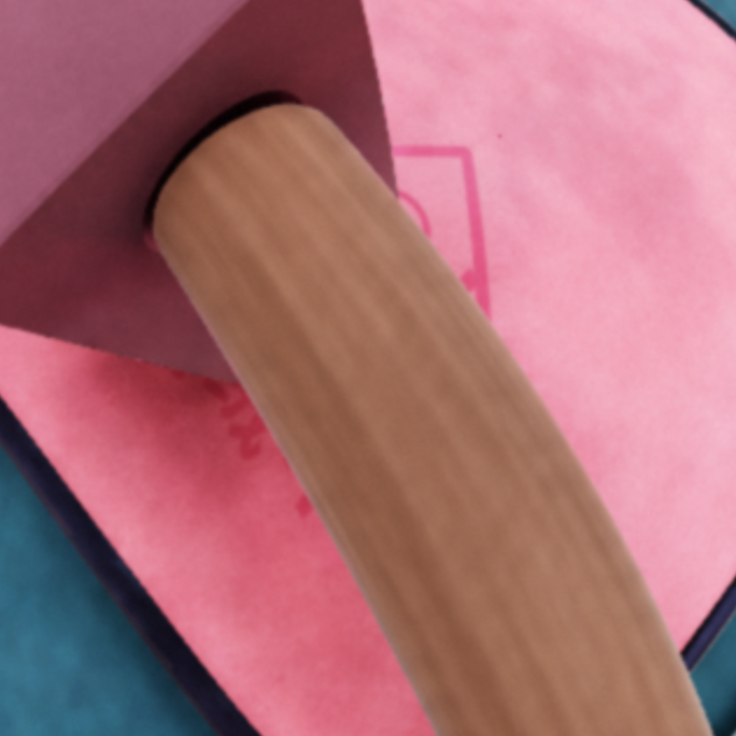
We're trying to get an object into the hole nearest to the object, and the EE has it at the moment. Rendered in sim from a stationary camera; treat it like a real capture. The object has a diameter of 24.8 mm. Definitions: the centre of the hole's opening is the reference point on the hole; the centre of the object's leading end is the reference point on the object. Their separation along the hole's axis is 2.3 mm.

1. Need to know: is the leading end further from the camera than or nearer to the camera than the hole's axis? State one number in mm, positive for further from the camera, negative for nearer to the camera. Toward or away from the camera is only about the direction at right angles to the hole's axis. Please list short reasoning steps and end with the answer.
Leading end at (237, 174), hole at (228, 176)
Gap along the axis ≈ 2.3 mm
Pushed straight in, it lands at (224, 162)
Its miss has a component of 13.1 px nearer to the camera
Scale that way ≈ 3.69 px/mm
Offset = 13.1 / 3.69 = 3.6 mm
Final answer: -3.6

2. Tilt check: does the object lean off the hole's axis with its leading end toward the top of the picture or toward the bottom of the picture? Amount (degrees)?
up, 7°

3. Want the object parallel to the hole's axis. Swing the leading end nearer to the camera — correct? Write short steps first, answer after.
If it were straight, the object would be seen about 65° from end-on
It's seen about 62° from end-on
Its rear end leans 65 - 62 = 3° nearer to the camera, so its leading end points further from the camera
Final answer: yes

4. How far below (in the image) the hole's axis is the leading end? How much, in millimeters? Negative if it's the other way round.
-0.9
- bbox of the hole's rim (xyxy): [142, 90, 305, 253]
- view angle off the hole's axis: 64°
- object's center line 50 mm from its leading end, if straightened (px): (533, 518)
